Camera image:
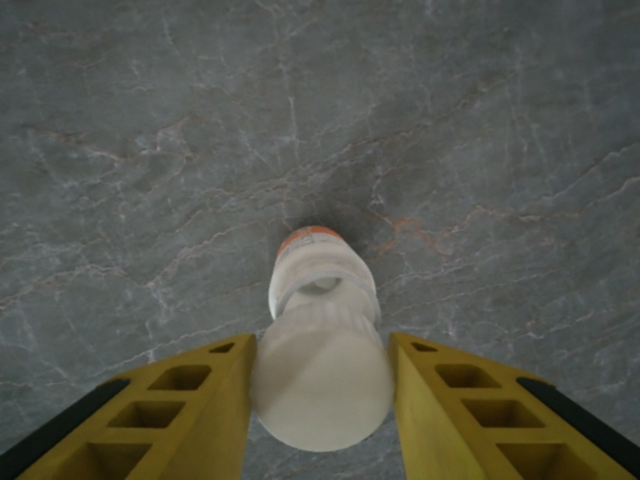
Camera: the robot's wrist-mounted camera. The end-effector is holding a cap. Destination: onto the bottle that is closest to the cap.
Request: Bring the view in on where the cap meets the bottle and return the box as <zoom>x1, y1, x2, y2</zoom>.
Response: <zoom>200, 220, 460, 480</zoom>
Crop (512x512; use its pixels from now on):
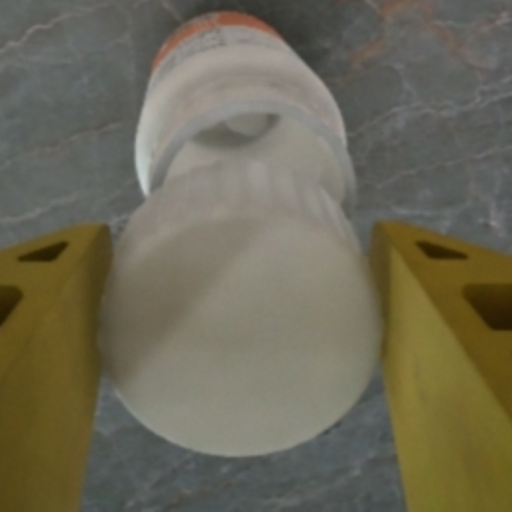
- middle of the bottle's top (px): [254, 201]
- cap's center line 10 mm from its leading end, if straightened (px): [243, 315]
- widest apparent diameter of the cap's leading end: 248 px
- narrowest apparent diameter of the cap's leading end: 223 px
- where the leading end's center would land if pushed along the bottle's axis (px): [237, 266]
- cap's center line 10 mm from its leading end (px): [240, 315]
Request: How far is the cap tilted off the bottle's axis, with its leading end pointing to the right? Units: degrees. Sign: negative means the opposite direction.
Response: 3
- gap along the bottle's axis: 2.7 mm
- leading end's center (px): [238, 276]
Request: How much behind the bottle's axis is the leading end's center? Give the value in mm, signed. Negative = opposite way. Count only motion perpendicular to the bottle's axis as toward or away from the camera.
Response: 11.4
